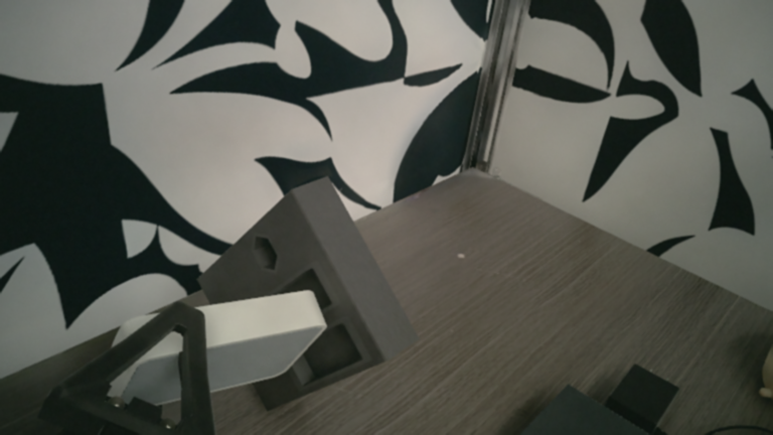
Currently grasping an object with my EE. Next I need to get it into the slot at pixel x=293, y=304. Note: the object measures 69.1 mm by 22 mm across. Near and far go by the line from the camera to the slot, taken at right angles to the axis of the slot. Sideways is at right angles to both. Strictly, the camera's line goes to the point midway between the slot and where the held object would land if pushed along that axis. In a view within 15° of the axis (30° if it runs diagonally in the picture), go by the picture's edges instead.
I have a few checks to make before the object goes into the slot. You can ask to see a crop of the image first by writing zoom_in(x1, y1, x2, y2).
zoom_in(110, 115, 430, 435)
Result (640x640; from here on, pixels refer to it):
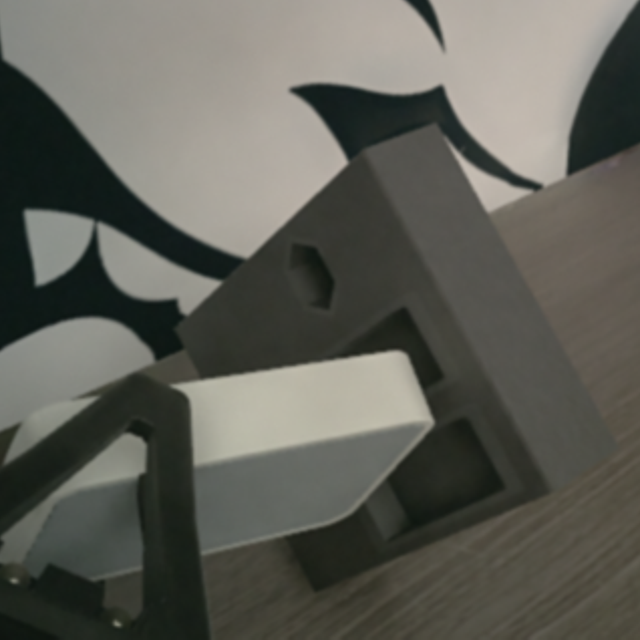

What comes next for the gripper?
Tilt the object's tail end 15.7° down in the image, pivoting on its leading end. Twist it 11.3° clockwise, as seen from its tail end. Move the object 17 mm up in the image and 2 mm away from the camera. Then guide it straight in.
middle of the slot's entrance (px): [366, 378]
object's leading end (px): [379, 437]
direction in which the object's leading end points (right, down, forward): [0.78, -0.06, 0.62]
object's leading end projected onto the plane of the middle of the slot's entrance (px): [396, 428]
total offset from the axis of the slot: 17 mm
